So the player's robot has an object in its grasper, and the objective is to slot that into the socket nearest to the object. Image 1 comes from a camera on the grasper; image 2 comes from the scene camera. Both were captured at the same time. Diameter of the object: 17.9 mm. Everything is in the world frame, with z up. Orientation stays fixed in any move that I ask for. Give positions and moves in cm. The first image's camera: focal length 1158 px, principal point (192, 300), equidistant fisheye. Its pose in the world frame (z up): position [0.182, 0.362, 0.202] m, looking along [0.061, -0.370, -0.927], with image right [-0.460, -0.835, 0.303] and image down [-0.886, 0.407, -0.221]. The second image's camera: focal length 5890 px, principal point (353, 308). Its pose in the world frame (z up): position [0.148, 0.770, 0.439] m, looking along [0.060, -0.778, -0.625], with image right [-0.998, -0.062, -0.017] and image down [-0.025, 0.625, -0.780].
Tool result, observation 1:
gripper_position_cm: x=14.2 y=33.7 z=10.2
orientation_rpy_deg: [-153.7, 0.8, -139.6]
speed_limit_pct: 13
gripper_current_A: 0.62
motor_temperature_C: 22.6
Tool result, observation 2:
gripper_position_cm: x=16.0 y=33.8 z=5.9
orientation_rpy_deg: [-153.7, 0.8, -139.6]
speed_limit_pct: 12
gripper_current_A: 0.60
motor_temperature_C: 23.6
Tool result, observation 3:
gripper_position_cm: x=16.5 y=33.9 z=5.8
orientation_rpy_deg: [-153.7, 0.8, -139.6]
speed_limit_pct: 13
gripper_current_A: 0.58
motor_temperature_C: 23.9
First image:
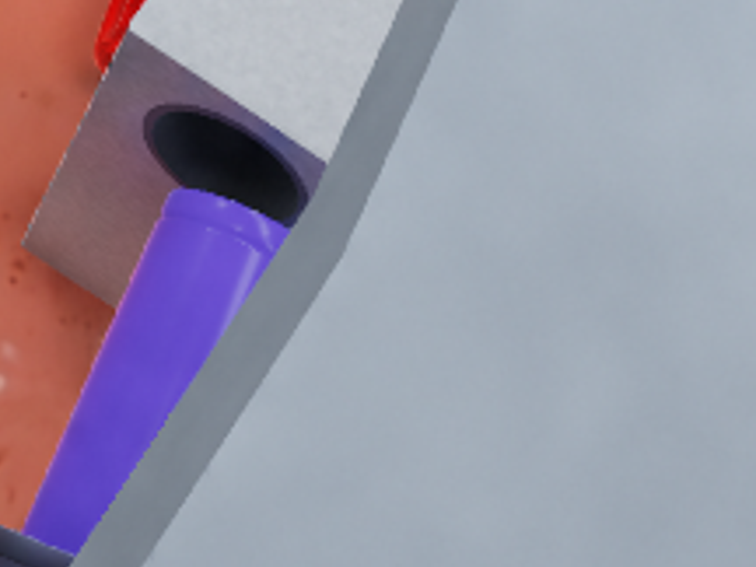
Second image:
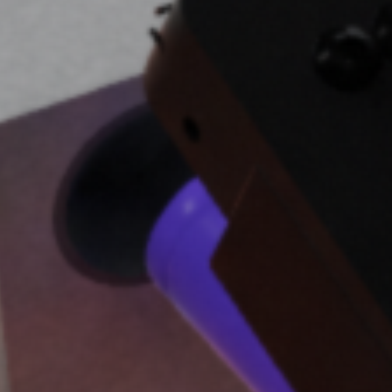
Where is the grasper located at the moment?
x=16.5 y=33.9 z=5.8
